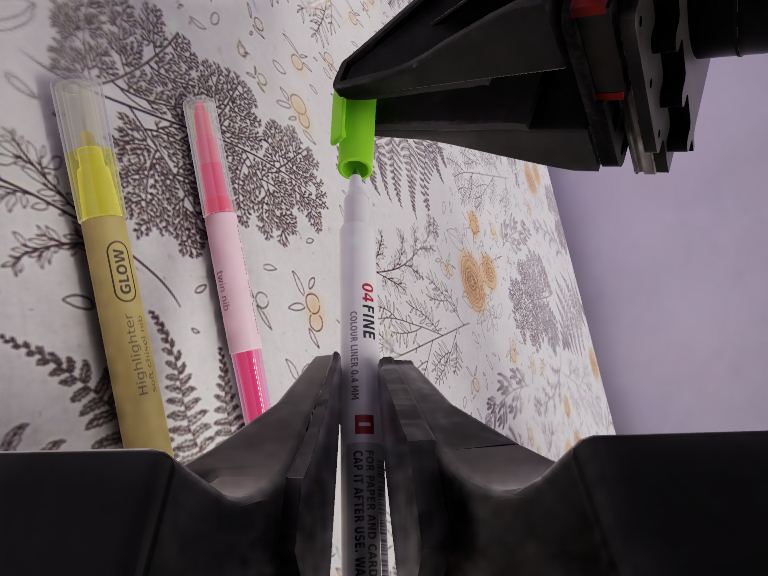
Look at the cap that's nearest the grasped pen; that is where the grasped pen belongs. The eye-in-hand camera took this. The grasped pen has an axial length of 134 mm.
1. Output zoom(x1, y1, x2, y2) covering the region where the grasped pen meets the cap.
zoom(290, 110, 440, 260)
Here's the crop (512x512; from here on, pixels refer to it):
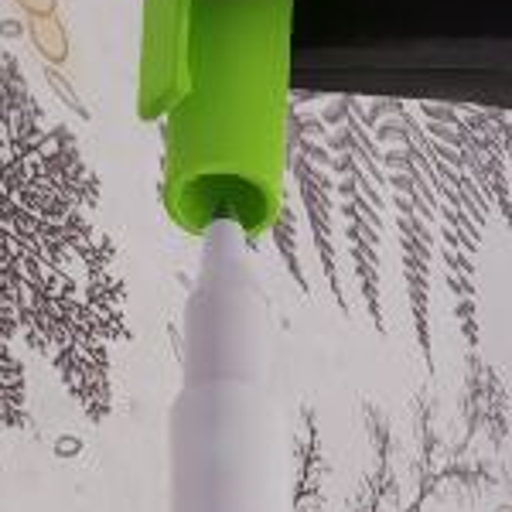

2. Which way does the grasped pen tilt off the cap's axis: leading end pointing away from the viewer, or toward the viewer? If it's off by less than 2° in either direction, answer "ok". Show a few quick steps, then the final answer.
If it were straight, the grasped pen would be seen about 50° from end-on
It's seen about 49° from end-on
Its back end leans 50 - 49 = 1° toward the viewer, so its leading end points away from the viewer
So: ok

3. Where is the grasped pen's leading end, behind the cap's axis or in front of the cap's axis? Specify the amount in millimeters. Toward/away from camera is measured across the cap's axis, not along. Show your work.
Leading end at (223,199), cap at (221,203)
Gap along the axis ≈ 3.1 mm
Pushed straight in, it lands at (224,173)
Its miss has a component of 30.7 px toward the viewer
Scale that way ≈ 7.15 px/mm
Offset = 30.7 / 7.15 = 4.3 mm
So: 4.3 mm in front

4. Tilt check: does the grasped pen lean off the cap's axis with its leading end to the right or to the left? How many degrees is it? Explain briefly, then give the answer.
Leading end at (223,199)
20 mm back along its center line: (227,380)
If it were straight, that would be at (211,381)
The difference has a component of 15.6 px to the right
At about 11.68 px/mm, that's 15.6 / 11.68 = 1.3 mm
Its back end leans asin(1.3 / 20) = 4° that way, so its leading end points to the left
So: 4° left

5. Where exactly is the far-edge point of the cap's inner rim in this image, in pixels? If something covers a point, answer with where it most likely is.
(220,232)

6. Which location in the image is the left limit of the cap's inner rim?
(176,200)

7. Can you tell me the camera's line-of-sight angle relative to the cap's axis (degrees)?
50

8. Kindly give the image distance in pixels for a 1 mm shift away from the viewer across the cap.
7.0

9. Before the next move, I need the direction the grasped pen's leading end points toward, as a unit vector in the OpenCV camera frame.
[-0.04, -0.87, 0.49]

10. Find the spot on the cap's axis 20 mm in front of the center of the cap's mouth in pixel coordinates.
(210,380)
